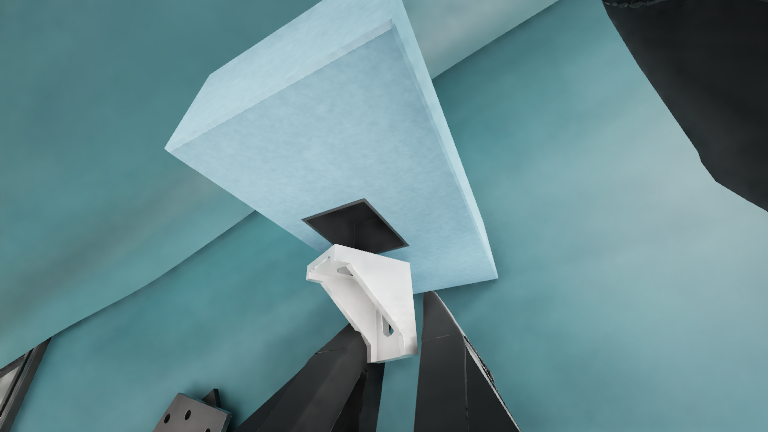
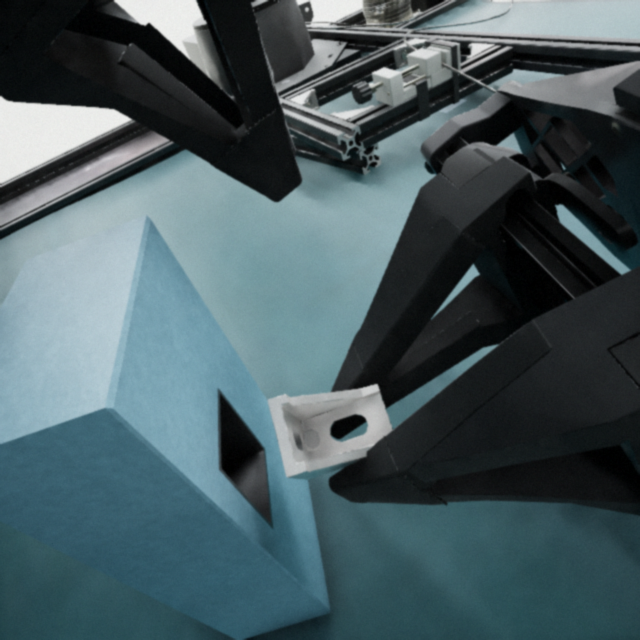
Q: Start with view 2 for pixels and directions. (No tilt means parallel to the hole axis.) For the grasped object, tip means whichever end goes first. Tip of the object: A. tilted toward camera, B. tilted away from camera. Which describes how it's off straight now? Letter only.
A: A
